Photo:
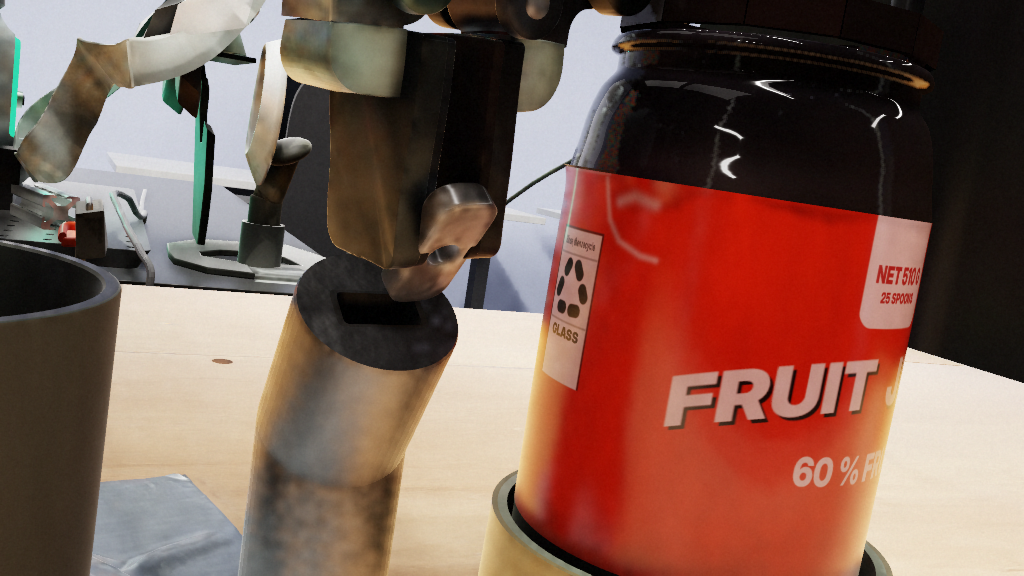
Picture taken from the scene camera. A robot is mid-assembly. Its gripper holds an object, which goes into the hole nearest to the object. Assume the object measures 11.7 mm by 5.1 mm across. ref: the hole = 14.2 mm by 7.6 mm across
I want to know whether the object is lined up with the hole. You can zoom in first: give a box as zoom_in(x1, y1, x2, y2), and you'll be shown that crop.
zoom_in(300, 80, 550, 330)
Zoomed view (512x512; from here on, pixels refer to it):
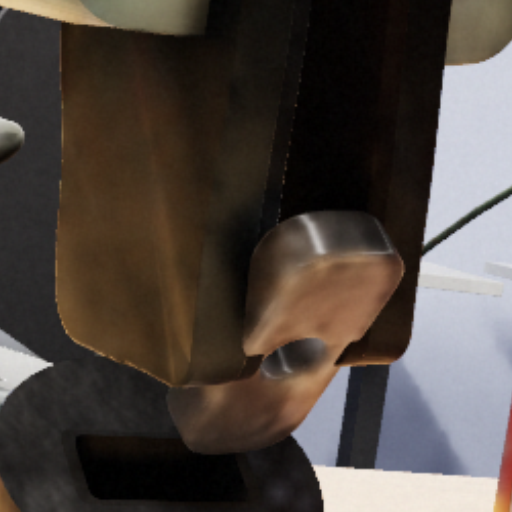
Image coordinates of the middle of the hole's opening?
[162, 468]
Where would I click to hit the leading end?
[219, 432]
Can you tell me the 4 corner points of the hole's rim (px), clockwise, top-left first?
[72, 434], [228, 440], [252, 502], [91, 499]
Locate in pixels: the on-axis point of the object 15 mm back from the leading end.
[293, 319]
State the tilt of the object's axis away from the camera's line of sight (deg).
46
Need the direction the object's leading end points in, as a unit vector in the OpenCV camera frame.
[-0.47, 0.61, 0.64]
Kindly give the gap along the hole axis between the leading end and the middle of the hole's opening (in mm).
2
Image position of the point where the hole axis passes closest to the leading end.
[170, 448]
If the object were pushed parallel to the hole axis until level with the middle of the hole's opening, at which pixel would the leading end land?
[210, 452]
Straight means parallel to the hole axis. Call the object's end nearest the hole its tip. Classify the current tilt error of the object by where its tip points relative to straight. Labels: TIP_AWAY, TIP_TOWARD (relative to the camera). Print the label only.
TIP_AWAY
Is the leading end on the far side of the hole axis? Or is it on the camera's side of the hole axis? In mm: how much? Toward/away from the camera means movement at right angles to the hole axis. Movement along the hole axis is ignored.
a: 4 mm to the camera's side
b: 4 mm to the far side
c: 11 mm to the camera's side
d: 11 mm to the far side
b
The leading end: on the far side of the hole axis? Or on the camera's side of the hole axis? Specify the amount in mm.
4 mm to the far side
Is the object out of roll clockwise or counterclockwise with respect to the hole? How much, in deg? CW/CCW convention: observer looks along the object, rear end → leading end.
12° counterclockwise
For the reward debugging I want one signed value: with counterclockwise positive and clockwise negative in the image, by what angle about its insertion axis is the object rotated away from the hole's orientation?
12°
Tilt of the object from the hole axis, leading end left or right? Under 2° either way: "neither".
left
